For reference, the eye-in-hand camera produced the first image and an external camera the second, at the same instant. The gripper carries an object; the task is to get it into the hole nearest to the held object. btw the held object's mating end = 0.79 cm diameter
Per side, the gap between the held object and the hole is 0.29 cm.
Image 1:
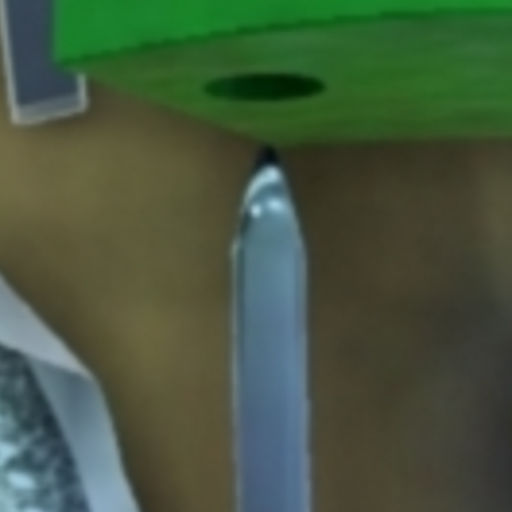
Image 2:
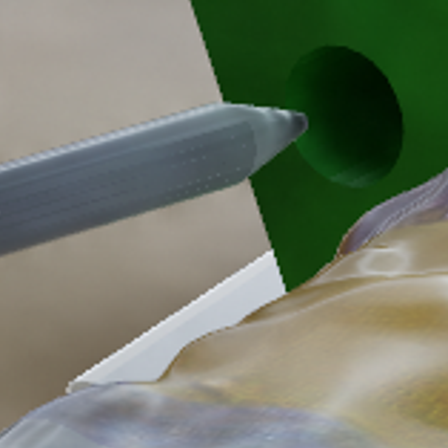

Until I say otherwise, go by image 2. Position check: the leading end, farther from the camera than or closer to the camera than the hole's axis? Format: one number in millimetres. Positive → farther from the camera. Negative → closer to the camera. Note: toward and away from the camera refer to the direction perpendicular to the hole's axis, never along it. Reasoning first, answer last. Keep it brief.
Image 2: leading end at (299, 122), hole at (343, 116)
Image 1: leading end at (267, 147), hole at (264, 88)
Let g be the gap along the axis, d the offset away from image 2's camera, and s the offset downward in image 2
s ≈ -1.2 mm
In image 2 it looks 3.9 mm out along the axis: 0.65 g + 0.76 d = 3.9
In image 1 it looks 6.7 mm out along the axis: 0.97 g + 0.12 d + 0.2 s = 6.7
Solving: g = 7.3 mm, d = -1.1 mm
So: -1.1
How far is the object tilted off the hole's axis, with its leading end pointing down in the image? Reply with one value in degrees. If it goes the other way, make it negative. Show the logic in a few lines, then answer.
Leading end at (299, 122)
30 mm back along its center line: (100, 182)
If it were straight, that would be at (97, 218)
The difference has a component of 31.3 px up in the image
At about 11.44 px/mm, that's 31.3 / 11.44 = 2.7 mm
Its tail end leans asin(2.7 / 30) = 5° that way, so its leading end points down in the image
So: 5
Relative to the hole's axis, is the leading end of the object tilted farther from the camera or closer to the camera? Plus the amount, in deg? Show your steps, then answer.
If it were straight, the object would be seen about 41° from end-on
It's seen about 38° from end-on
Its tail end leans 41 - 38 = 3° closer to the camera, so its leading end points farther from the camera
So: 3° farther
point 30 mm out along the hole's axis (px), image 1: (266, 349)
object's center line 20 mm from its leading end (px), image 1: (270, 325)
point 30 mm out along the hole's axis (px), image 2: (146, 211)
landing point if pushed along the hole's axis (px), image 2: (346, 100)
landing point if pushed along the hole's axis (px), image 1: (267, 84)
